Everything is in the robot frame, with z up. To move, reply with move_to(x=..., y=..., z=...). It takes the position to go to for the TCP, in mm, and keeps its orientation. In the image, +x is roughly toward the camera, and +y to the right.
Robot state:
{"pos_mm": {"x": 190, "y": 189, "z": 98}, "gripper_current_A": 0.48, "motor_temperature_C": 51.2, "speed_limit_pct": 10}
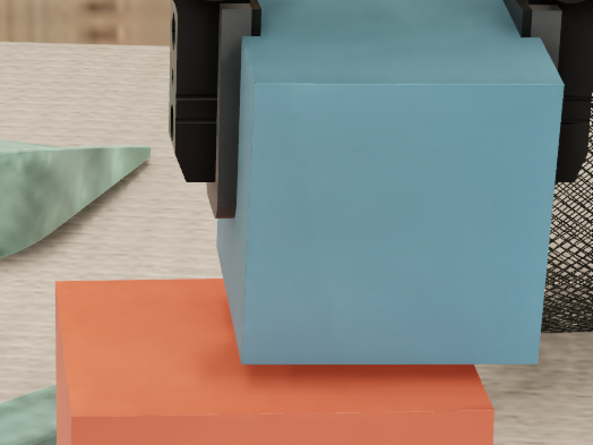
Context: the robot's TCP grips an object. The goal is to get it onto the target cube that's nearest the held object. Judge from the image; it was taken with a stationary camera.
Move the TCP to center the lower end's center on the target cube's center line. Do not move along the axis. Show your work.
Now at {"x": 190, "y": 189, "z": 98}
Move by {"x": 4, "y": -19, "z": 0}
x: 190 + 4 = 194
y: 189 - 19 = 170
z: 98 + 0 = 98
Answer: move_to(x=194, y=170, z=98)
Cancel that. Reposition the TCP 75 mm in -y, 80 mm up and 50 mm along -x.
move_to(x=140, y=114, z=178)
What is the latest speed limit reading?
10%
